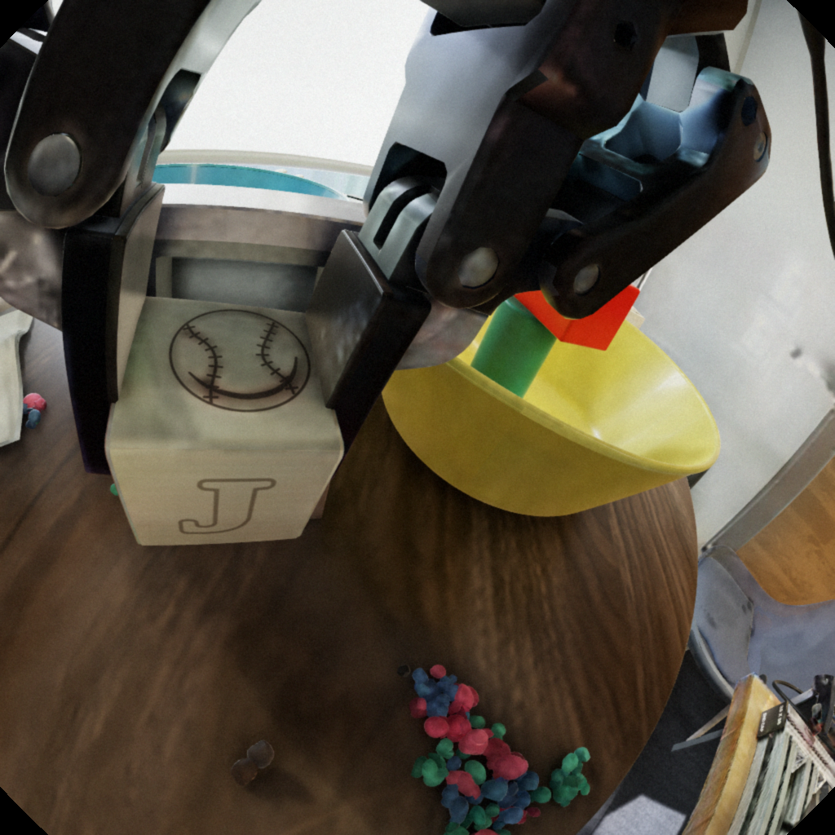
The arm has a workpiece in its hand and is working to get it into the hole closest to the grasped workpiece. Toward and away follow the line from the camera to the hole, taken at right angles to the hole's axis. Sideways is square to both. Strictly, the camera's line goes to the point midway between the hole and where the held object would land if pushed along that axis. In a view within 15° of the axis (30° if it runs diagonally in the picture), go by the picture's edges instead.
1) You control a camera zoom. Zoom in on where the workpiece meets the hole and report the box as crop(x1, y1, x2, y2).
crop(20, 210, 390, 580)
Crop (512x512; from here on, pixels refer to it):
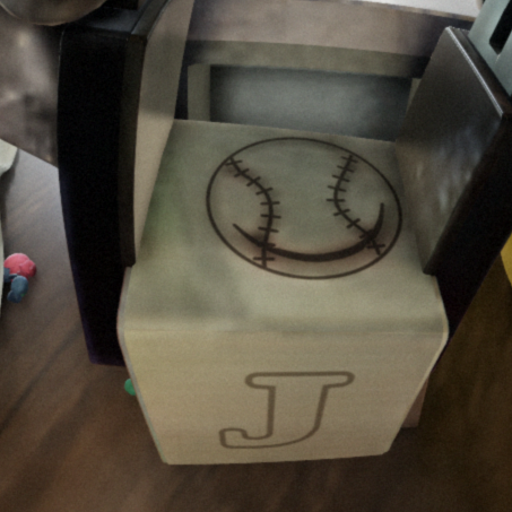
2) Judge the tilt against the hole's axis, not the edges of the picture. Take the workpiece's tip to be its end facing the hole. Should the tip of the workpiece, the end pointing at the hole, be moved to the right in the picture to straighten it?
Yes
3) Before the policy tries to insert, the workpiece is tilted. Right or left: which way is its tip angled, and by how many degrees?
Left, 3.8 degrees
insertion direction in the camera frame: [-0.32, -0.69, 0.65]
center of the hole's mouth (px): (300, 176)
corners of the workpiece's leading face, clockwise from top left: (166, 112), (404, 137), (355, 286), (172, 280)
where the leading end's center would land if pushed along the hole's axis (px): (275, 193)
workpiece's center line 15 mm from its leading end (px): (273, 301)
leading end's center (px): (272, 213)
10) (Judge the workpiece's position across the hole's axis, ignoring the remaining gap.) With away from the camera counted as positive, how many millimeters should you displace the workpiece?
-3.2 mm
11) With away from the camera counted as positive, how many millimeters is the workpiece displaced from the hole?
3.2 mm
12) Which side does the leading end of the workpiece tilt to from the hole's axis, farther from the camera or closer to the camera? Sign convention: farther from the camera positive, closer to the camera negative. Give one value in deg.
-7.6
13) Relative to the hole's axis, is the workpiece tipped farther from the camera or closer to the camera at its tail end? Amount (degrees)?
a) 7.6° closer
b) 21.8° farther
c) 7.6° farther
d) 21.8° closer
c
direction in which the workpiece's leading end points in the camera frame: [-0.33, -0.78, 0.53]
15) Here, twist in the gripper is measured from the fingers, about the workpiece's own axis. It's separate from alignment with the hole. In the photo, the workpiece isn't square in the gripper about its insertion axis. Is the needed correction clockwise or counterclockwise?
Clockwise
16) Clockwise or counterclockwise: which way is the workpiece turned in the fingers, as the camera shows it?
counterclockwise
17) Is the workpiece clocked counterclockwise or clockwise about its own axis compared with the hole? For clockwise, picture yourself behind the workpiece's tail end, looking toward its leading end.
clockwise
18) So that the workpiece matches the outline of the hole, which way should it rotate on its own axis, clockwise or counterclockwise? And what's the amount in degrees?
6.3° counterclockwise
